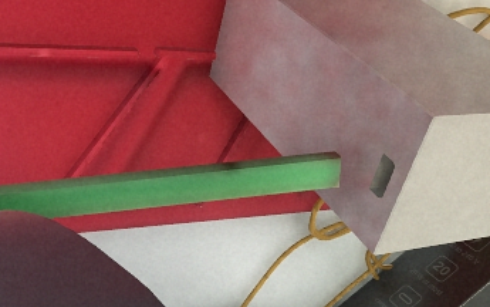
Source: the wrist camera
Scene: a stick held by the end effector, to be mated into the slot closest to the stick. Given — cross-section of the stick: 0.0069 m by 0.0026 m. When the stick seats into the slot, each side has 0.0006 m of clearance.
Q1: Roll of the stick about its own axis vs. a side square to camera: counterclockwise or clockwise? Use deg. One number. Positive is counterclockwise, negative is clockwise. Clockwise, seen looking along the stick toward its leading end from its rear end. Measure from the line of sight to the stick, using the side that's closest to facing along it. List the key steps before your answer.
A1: Across its leading end, its midline runs from [336, 184] to [344, 157]
Square to the camera, that would run from [342, 187] to [339, 155]
So it's rolled about 33° clockwise
=> -33

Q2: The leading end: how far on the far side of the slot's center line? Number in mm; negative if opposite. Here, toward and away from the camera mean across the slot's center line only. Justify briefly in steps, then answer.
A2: Leading end at [340, 171], slot at [382, 177]
Gap along the axis ≈ 5.3 mm
Pushed straight in, it lands at [362, 169]
Its miss has a component of 19.1 px farther from the camera
Scale that way ≈ 3.53 px/mm
Offset = 19.1 / 3.53 = 5.4 mm
=> +5.4

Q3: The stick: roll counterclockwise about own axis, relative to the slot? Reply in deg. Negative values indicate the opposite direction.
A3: +5

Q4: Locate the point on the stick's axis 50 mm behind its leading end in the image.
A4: [91, 196]

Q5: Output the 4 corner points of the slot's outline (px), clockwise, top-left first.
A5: [383, 153], [396, 164], [381, 200], [368, 188]

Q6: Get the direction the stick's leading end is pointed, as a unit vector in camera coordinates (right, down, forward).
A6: [0.90, -0.08, 0.43]

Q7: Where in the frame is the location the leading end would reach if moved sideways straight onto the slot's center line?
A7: [360, 179]
